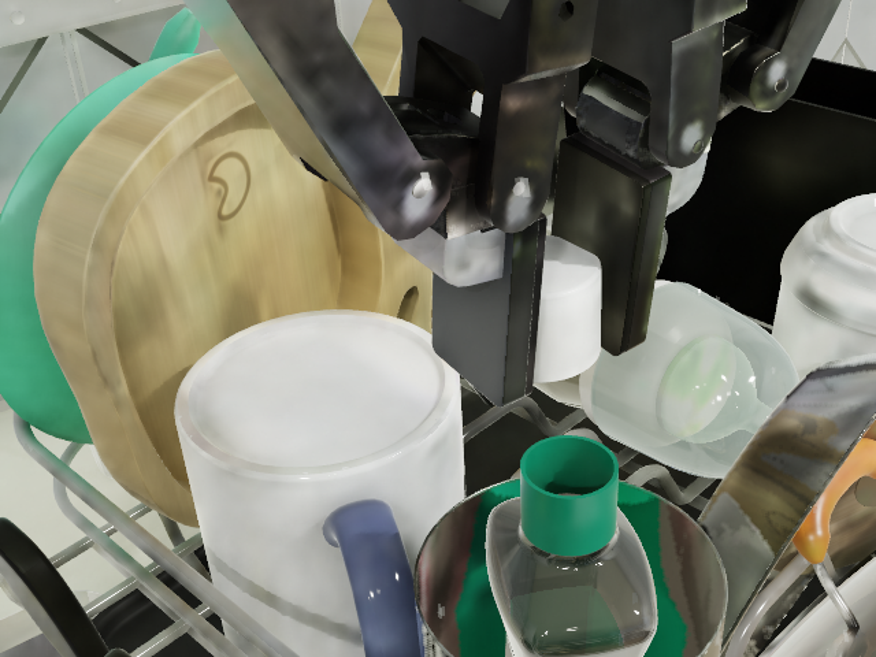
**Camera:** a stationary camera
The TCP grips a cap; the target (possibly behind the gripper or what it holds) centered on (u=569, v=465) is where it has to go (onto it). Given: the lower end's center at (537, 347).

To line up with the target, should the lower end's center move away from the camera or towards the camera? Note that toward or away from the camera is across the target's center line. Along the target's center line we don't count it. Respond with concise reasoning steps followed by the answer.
Lower end at (537, 347), target at (569, 465)
Gap along the axis ≈ 31.6 mm
Pushed straight on, it lands at (537, 477)
Its miss has a component of 12.1 px towards the camera
Scale that way ≈ 3.18 px/mm
Offset = 12.1 / 3.18 = 3.8 mm
=> away
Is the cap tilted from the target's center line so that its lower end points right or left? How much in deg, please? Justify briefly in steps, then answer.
Lower end at (537, 347)
10 mm back along its center line: (537, 302)
If it were straight, that would be at (537, 302)
The difference has a component of 0.9 px left
At about 5.49 px/mm, that's 0.9 / 5.49 = 0.2 mm
Its top leans asin(0.2 / 10) = 1° that way, so its lower end points right
=> right, 1 deg
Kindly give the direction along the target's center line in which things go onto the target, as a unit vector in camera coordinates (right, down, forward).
[0.05, 0.84, 0.54]
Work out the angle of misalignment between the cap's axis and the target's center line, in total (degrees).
1 deg
